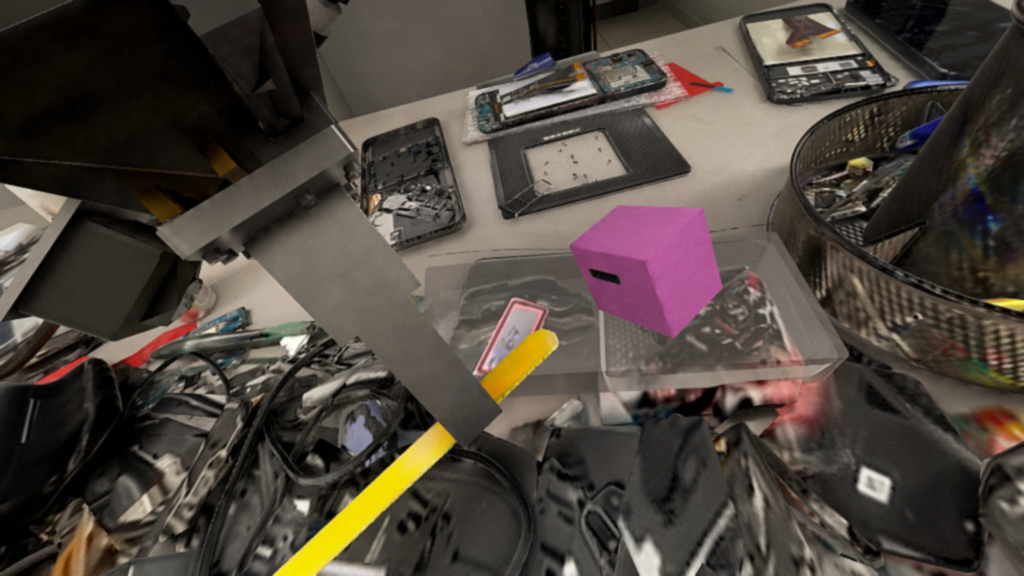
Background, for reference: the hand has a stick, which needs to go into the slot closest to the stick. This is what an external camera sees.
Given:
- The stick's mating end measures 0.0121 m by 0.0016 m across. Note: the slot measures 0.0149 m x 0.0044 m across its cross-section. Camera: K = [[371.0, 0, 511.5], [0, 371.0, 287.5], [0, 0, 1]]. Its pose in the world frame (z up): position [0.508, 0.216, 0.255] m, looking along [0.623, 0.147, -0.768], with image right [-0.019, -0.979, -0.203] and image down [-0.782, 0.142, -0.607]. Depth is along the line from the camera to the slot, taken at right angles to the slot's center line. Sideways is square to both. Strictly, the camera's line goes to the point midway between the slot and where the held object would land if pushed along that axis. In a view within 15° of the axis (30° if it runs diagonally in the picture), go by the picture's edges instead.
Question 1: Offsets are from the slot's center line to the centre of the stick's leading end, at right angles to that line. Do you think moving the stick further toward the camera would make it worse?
No
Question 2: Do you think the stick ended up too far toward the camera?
No
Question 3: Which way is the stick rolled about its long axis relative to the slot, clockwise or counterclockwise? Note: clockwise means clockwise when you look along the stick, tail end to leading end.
Clockwise
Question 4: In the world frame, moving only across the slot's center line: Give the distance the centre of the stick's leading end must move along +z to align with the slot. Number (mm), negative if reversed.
4.0
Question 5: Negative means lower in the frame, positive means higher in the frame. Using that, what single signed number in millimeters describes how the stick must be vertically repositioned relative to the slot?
+2.7 mm
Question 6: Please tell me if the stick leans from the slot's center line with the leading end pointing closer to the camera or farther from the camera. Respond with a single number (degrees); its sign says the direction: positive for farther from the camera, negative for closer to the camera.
-1
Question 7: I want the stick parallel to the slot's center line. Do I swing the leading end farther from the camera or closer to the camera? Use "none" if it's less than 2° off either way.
none
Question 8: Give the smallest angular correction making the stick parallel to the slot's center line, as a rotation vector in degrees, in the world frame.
[1, 1, 0]
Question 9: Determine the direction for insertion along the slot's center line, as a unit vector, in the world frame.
[0.64, -0.77, 0.00]
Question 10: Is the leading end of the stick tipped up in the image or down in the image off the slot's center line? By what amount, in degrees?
Up, 1°
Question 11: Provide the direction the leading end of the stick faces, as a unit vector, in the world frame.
[0.64, -0.77, 0.03]
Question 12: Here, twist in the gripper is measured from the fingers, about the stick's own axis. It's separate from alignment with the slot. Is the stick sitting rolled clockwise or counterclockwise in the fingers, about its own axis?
Clockwise
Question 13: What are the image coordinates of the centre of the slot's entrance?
[604, 276]
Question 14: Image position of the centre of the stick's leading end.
[553, 331]
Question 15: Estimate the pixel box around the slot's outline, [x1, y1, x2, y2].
[590, 269, 619, 283]
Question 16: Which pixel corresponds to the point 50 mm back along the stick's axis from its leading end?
[445, 432]
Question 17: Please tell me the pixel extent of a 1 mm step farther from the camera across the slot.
1.3
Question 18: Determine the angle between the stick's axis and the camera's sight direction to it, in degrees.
75°
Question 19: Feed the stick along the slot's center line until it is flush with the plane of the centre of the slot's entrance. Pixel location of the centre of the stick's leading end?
[606, 284]
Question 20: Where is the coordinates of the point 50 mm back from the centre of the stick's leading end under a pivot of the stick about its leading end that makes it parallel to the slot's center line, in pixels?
[443, 430]
